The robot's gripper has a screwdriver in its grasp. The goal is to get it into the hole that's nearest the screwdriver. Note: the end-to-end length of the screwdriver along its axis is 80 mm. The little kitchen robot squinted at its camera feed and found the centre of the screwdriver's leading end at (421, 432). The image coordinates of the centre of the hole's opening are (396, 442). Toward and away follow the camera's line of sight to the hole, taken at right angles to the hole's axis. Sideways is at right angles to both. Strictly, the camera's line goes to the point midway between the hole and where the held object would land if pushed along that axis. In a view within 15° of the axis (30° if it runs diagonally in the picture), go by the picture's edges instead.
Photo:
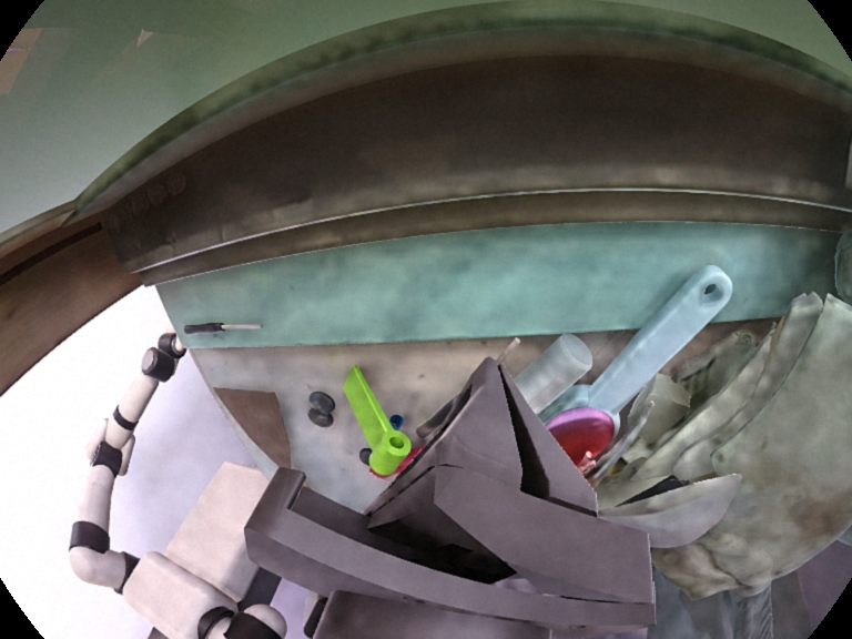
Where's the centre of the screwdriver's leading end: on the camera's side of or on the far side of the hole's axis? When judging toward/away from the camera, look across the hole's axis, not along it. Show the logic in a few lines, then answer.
Leading end at (421, 432), hole at (396, 442)
Gap along the axis ≈ 21.2 mm
Pushed straight in, it lands at (406, 452)
Its miss has a component of 2.1 px towards the camera
Scale that way ≈ 1.31 px/mm
Offset = 2.1 / 1.31 = 1.6 mm
Answer: Camera's side

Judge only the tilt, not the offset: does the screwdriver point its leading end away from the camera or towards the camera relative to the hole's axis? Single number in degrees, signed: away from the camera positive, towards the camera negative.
4

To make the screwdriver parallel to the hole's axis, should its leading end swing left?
No

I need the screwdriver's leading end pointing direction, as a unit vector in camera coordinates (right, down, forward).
[-0.54, 0.61, 0.58]

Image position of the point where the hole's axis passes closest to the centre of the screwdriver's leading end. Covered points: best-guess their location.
(410, 422)
